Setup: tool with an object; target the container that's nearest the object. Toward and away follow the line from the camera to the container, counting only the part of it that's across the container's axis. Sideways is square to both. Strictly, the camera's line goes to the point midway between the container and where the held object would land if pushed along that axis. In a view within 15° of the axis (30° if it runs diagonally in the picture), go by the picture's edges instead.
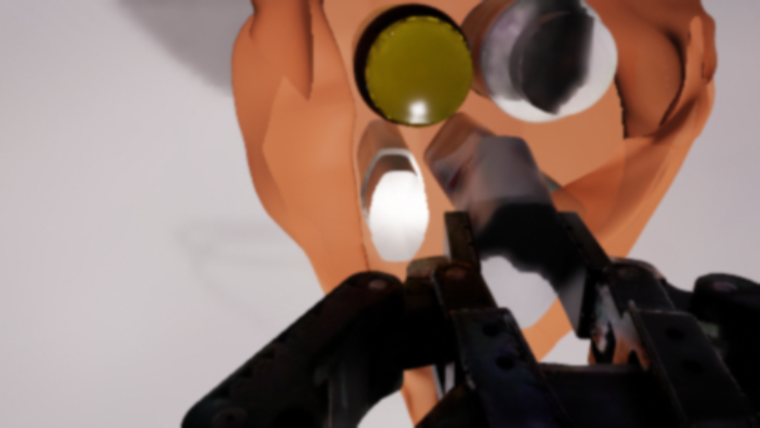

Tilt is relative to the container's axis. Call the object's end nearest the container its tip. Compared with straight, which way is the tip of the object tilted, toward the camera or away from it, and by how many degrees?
Toward the camera, 6°
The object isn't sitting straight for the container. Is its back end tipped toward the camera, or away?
Away
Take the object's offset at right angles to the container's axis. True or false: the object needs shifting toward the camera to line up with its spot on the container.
False
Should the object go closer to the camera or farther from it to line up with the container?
Farther
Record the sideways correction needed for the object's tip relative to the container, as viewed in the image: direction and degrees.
Left, 10°
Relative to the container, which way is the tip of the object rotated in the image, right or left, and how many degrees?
Right, 10 degrees
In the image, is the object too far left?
No
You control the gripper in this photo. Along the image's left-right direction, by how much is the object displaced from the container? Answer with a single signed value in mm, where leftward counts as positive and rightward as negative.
-37 mm
